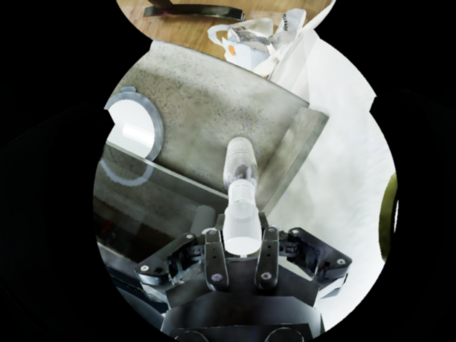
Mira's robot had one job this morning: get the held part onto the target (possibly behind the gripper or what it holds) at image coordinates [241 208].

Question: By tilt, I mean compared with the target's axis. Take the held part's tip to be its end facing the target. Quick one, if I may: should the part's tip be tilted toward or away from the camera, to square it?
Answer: Away
